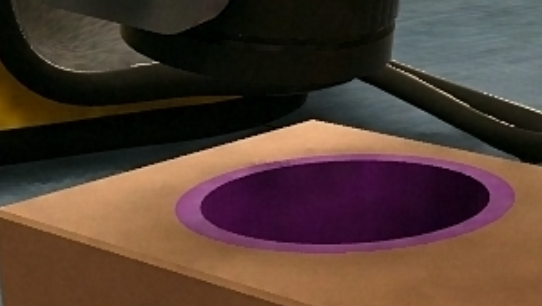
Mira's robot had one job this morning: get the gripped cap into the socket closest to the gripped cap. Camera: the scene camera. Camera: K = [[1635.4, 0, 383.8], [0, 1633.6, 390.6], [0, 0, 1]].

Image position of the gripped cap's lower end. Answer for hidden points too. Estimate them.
(256, 42)
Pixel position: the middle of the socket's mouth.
(345, 198)
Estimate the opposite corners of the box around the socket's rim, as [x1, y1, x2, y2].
[200, 160, 490, 244]
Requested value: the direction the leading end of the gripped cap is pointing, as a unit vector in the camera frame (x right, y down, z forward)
[-0.11, 0.87, 0.47]
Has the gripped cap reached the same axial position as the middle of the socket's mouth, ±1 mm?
No
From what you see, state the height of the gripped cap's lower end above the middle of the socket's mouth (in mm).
16
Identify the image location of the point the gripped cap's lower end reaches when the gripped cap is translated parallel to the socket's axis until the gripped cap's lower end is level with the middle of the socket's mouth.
(266, 188)
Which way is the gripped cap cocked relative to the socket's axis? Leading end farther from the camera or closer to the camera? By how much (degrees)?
6 degrees farther
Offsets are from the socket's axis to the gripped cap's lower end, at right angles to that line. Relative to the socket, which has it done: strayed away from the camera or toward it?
away
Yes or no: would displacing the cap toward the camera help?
Yes
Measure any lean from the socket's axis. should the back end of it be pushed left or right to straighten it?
left
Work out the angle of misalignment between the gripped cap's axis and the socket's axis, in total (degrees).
10
